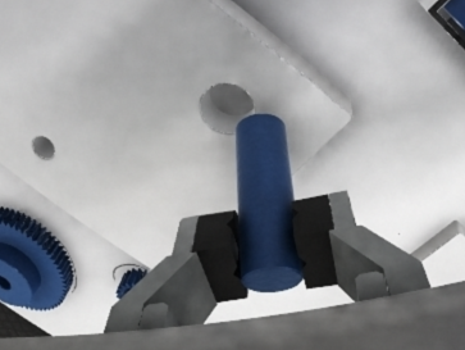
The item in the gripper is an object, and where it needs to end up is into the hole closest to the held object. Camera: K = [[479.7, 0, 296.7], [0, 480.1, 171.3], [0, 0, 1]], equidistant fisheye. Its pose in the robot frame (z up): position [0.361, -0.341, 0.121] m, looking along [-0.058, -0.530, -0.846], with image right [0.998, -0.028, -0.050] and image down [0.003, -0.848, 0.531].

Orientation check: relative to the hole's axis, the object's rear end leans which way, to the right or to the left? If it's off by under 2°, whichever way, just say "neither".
right

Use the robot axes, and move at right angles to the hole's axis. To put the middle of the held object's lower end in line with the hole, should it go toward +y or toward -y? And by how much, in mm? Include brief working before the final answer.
Move to the right ≈ -11.9 mm, along [0.93, -0.37, 0.00]
Move away from the viewer ≈ 0.7 mm, along [-0.37, -0.93, 0.00]
y: -11.9 × -0.37 + 0.7 × -0.93 = 3.8 mm
Final answer: +y, 3.8 mm

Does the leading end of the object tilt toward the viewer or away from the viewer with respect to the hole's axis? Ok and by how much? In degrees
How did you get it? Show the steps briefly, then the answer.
Leading end at (260, 129)
30 mm back along its center line: (267, 215)
If it were straight, that would be at (246, 185)
The difference has a component of 28.4 px away from the viewer
At about 3.16 px/mm, that's 28.4 / 3.16 = 9.0 mm
Its rear end leans asin(9.0 / 30) = 17° that way, so its leading end points toward the viewer
Final answer: toward, 17°

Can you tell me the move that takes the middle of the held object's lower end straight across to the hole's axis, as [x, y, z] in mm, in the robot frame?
[-11.3, 3.7, 0.0]

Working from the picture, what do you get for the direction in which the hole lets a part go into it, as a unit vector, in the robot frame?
[0.00, 0.00, -1.00]

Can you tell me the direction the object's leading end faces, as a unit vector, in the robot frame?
[-0.14, 0.38, -0.92]

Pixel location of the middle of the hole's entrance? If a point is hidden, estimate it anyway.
(226, 109)

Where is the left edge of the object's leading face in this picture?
(235, 126)

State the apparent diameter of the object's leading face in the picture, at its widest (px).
51 px

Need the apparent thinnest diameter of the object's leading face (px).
33 px

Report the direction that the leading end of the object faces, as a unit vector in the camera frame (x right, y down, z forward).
[-0.10, -0.81, 0.58]

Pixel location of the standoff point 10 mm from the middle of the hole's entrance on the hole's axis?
(220, 123)

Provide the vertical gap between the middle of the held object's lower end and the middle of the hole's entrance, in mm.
6.9 mm

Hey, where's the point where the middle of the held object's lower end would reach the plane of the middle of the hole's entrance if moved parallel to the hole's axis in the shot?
(263, 119)
